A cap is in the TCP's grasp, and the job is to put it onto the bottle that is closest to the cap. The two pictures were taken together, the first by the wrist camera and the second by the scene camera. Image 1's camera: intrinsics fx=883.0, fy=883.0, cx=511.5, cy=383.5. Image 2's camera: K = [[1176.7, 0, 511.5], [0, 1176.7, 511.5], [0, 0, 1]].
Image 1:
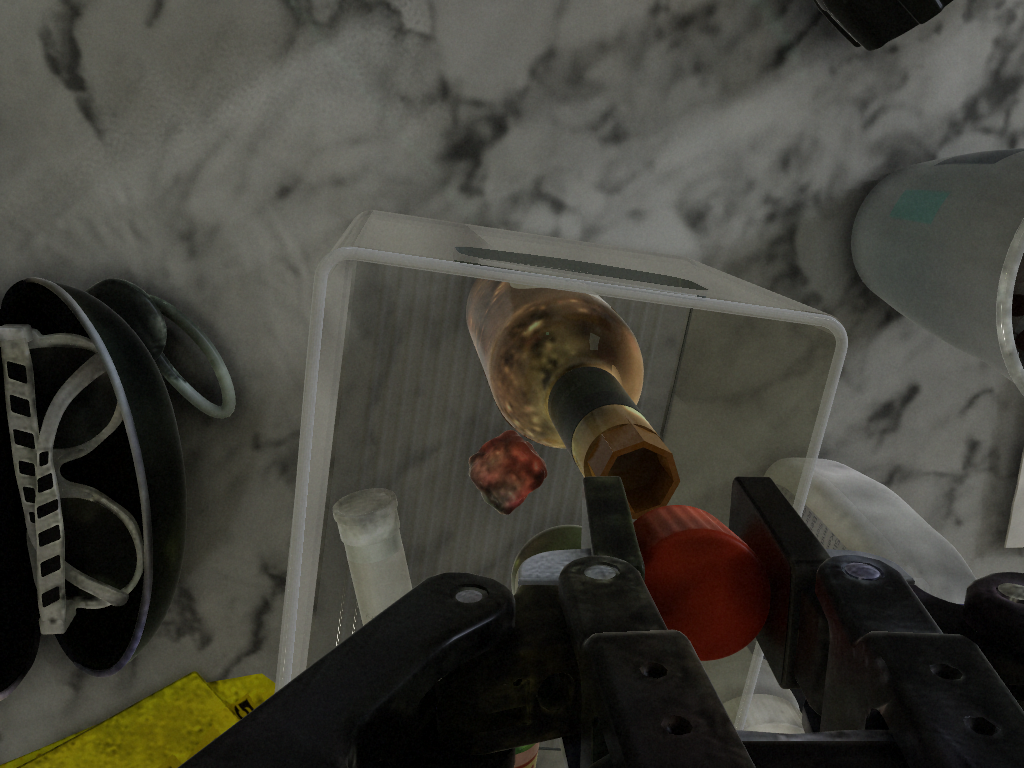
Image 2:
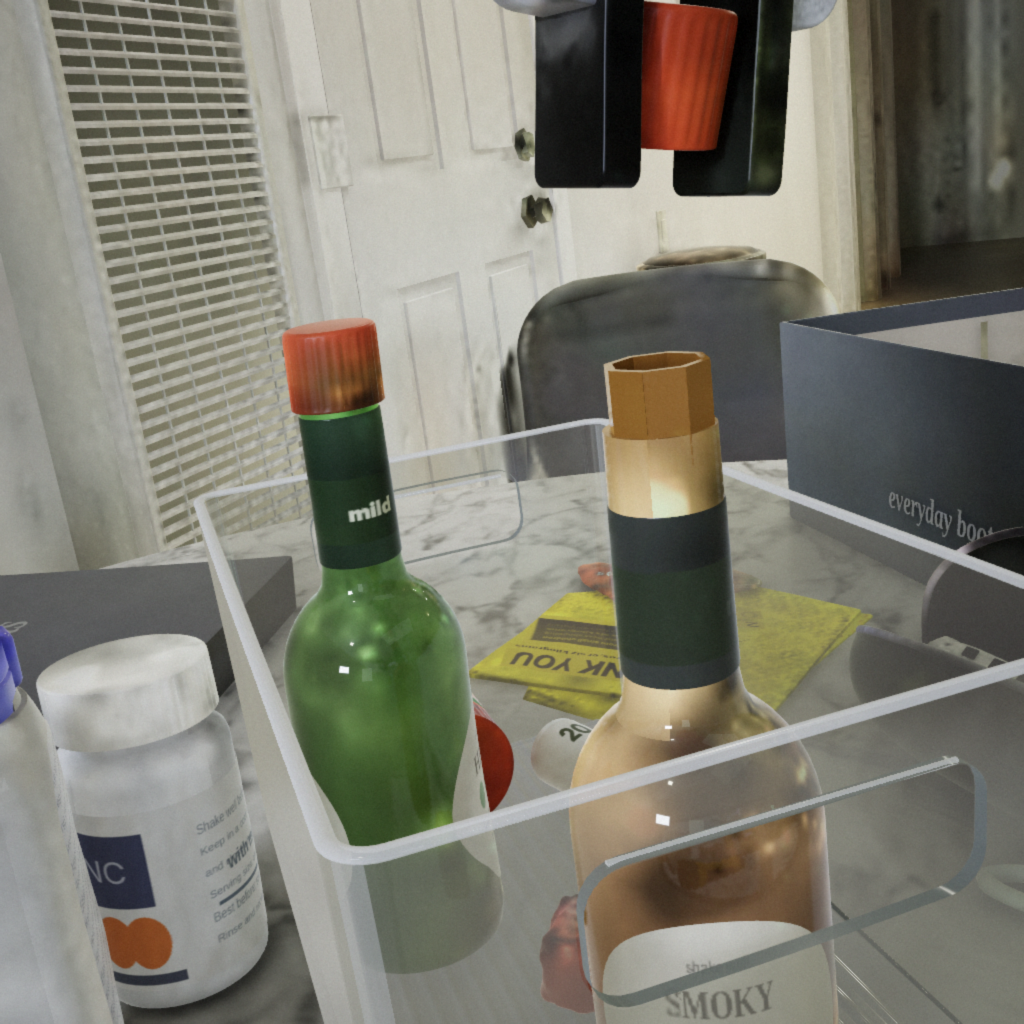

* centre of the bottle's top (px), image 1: (639, 480)
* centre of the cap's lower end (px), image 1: (677, 564)
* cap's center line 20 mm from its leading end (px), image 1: (702, 604)
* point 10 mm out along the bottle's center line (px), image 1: (651, 499)
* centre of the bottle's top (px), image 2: (656, 361)
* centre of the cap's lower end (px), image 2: (645, 143)
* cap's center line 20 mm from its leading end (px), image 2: (658, 13)
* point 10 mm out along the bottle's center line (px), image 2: (651, 303)
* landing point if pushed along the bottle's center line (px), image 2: (664, 358)
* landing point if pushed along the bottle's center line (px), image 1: (628, 485)
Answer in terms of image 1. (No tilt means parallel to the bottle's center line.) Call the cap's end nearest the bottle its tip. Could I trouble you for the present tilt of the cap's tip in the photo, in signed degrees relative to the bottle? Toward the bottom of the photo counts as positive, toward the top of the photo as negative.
+10°
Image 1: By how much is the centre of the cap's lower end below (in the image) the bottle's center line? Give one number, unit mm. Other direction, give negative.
1.0
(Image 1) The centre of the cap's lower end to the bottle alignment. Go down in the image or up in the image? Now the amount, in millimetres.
up, 1.0 mm
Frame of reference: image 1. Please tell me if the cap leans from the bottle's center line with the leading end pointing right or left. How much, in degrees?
right, 6°
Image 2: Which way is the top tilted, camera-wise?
Toward the camera.
